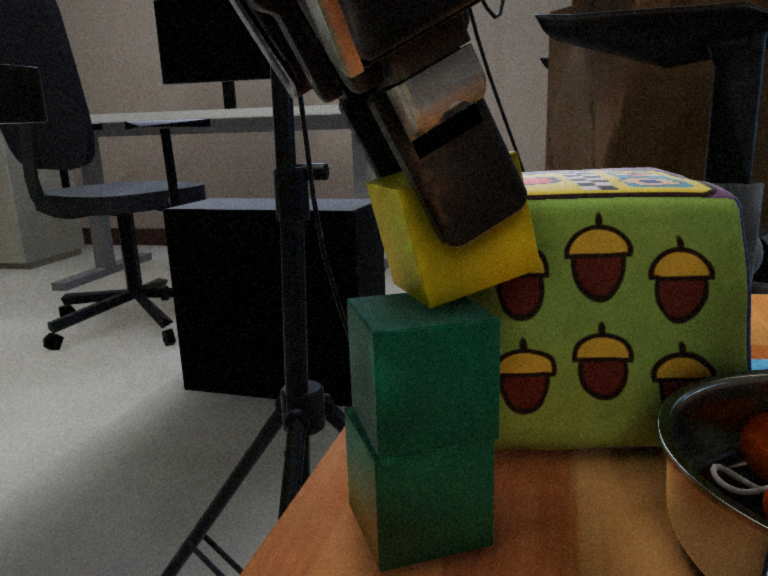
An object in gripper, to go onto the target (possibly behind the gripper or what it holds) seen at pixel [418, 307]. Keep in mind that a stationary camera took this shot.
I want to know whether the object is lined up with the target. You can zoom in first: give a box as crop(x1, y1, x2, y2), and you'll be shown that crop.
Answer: crop(280, 90, 660, 470)
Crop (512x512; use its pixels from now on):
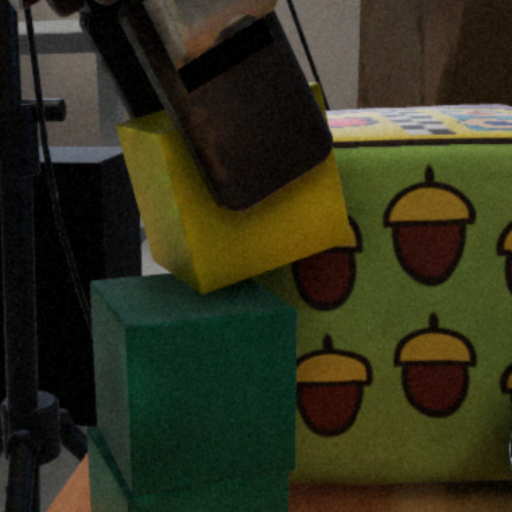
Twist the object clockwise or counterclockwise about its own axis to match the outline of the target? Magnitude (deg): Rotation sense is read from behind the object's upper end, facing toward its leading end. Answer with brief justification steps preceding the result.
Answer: Across its leading end, its midline runs from [174, 276] to [315, 226]
Matched to the target, that would run from [174, 275] to [316, 226]
So it's rolled about 2° counterclockwise
=> Clockwise, 2°
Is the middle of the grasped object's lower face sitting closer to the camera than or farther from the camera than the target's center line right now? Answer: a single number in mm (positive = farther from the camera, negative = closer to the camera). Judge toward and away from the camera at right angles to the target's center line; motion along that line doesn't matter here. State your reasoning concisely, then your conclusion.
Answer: Leading end at [246, 250], target at [186, 293]
Gap along the axis ≈ 3.8 mm
Pushed straight on, it lands at [246, 270]
Its miss has a component of 22.3 px farther from the camera
Scale that way ≈ 1.49 px/mm
Offset = 22.3 / 1.49 = 15.0 mm
=> 15.0
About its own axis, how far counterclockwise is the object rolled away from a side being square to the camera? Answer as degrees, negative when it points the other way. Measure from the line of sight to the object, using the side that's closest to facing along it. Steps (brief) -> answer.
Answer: Across its leading end, its midline runs from [174, 276] to [315, 226]
Square to the camera, that would run from [170, 269] to [323, 232]
So it's rolled about 19° counterclockwise
=> 19
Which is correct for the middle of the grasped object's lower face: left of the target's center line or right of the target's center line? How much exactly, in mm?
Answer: Right, 11.0 mm
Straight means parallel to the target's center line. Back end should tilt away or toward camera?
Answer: away
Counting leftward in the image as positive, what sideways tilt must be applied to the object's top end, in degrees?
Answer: -13°
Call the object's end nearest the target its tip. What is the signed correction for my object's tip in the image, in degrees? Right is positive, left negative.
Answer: -13°
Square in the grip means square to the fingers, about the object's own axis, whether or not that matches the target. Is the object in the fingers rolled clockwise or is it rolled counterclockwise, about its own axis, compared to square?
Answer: Counterclockwise
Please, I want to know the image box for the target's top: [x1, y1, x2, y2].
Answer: [88, 265, 299, 328]
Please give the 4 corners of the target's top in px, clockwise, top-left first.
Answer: [88, 280], [235, 265], [299, 308], [125, 328]
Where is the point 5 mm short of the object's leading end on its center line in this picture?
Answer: [240, 226]
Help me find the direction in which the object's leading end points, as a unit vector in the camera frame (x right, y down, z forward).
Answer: [0.26, 0.92, 0.29]
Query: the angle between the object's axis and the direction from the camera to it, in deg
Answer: 73°
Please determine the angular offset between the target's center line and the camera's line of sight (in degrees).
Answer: 73°
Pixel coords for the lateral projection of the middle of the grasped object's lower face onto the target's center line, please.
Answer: [186, 272]
